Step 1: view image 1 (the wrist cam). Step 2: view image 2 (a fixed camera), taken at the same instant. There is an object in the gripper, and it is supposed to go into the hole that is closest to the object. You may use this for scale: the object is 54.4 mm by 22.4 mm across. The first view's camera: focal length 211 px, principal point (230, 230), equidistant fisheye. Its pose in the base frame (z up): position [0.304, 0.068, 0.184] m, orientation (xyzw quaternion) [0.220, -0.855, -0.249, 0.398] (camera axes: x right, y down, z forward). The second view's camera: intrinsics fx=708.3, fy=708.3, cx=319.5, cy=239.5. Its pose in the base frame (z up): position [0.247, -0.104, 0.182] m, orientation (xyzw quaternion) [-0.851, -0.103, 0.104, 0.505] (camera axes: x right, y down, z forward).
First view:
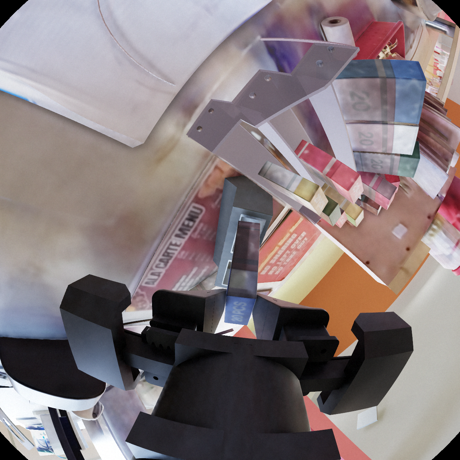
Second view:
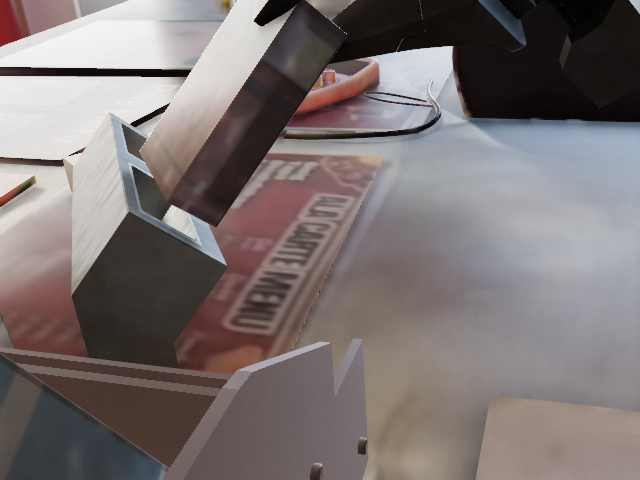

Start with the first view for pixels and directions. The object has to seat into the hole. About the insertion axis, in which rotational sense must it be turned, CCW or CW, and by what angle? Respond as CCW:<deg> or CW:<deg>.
CW:7.2
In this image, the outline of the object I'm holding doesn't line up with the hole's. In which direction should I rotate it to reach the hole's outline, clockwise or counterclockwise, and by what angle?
Clockwise, 7.2°.
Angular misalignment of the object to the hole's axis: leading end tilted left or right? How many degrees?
left, 0.8 degrees
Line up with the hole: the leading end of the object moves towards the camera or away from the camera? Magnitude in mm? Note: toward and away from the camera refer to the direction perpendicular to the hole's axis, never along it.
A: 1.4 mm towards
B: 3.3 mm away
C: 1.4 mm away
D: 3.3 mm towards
B
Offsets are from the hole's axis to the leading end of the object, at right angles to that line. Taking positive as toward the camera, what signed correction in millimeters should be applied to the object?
-3.3 mm
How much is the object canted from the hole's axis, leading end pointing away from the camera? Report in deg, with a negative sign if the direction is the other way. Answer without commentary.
-0.2
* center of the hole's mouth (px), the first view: (246, 237)
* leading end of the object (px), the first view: (246, 240)
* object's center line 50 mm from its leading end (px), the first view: (242, 278)
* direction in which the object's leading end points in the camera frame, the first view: [0.13, -0.67, 0.73]
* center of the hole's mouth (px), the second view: (162, 200)
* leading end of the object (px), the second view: (175, 187)
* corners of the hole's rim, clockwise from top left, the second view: (130, 164), (179, 193), (198, 241), (141, 210)
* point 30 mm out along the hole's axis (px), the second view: (204, 139)
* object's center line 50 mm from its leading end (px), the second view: (246, 81)
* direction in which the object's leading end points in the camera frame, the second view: [-0.57, 0.80, 0.15]
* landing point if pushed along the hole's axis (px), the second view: (164, 204)
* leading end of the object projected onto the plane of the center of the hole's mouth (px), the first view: (247, 235)
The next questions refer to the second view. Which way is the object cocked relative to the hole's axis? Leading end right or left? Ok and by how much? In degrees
right, 0.8 degrees
